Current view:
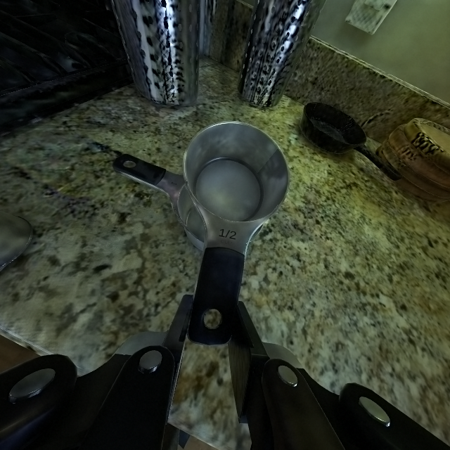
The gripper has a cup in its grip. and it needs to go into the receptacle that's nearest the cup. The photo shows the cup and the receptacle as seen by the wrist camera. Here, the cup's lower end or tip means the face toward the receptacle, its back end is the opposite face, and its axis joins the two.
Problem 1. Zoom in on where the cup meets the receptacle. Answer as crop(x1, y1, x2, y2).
crop(180, 110, 370, 300)
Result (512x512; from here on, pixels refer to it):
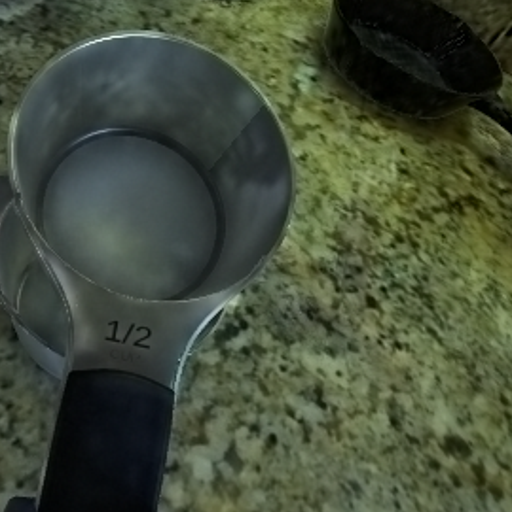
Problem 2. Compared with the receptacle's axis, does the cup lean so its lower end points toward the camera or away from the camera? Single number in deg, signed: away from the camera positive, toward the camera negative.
+16
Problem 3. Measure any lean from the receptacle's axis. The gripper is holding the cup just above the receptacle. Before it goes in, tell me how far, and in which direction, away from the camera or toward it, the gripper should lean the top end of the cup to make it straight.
16 degrees, away from the camera
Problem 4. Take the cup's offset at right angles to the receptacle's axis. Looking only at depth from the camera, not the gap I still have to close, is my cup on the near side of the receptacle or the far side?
It's on the far side.
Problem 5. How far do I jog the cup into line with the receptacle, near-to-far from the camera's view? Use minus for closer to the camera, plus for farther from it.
-6.4 mm
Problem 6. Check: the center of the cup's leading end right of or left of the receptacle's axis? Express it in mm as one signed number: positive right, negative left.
+0.4
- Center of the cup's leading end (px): (132, 217)
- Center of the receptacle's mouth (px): (118, 252)
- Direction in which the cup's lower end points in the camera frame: [-0.17, 0.15, 0.97]
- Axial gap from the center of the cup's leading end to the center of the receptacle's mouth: 12.2 mm
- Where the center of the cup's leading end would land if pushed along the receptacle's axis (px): (124, 239)
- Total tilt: 16°
